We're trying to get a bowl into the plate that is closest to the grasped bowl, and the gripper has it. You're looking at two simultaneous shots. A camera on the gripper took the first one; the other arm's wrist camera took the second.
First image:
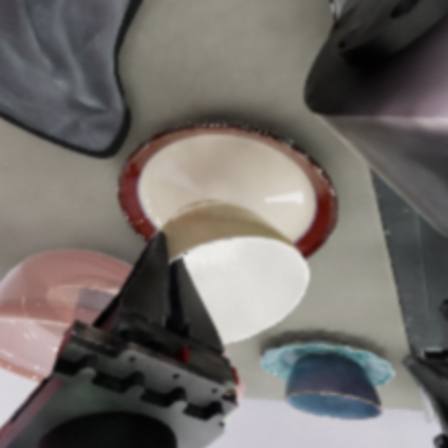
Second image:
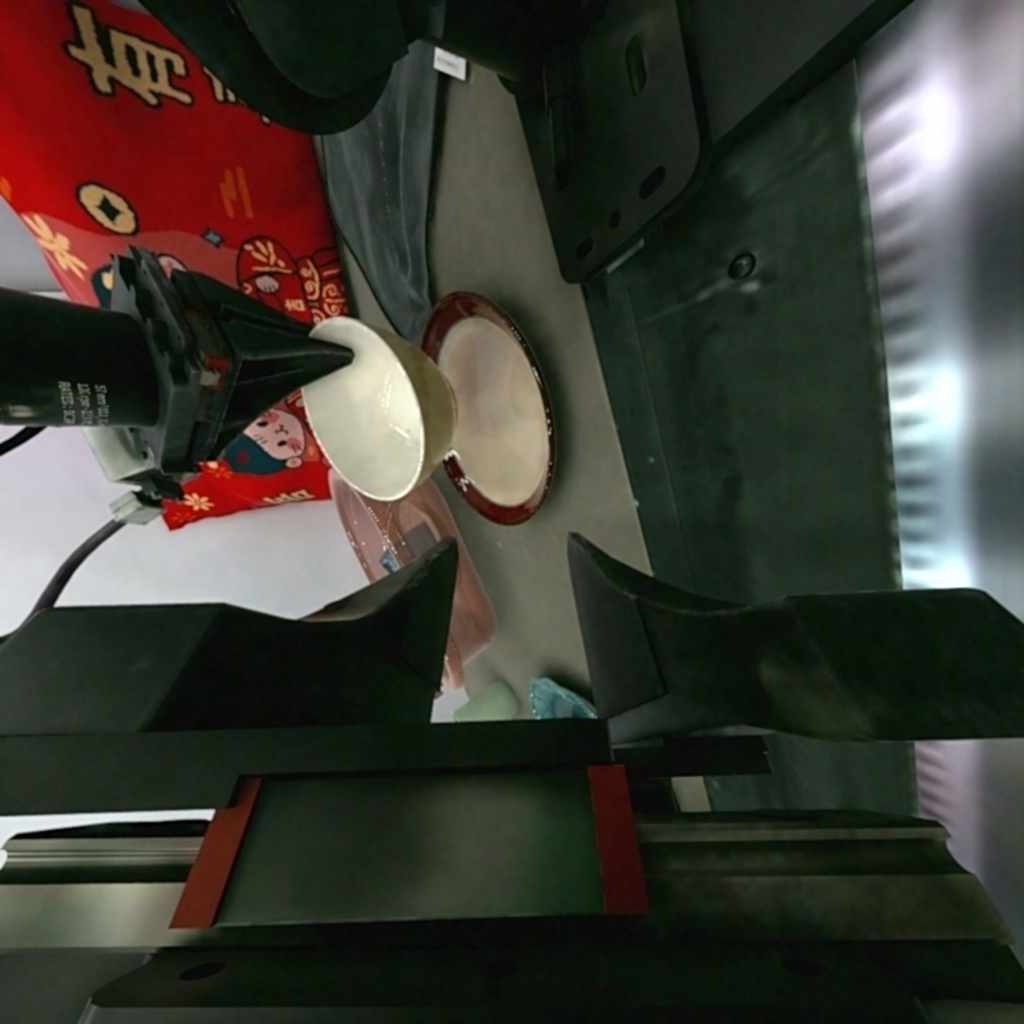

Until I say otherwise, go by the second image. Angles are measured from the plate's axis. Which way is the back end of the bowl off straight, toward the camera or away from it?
Toward the camera, by 22°.

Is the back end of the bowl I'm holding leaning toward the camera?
Yes.

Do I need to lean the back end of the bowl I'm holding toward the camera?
No.

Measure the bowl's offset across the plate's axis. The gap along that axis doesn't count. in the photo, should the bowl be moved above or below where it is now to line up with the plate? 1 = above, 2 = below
2

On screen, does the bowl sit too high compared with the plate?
Yes

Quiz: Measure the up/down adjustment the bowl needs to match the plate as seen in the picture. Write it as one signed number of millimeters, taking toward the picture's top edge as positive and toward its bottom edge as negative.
-25 mm
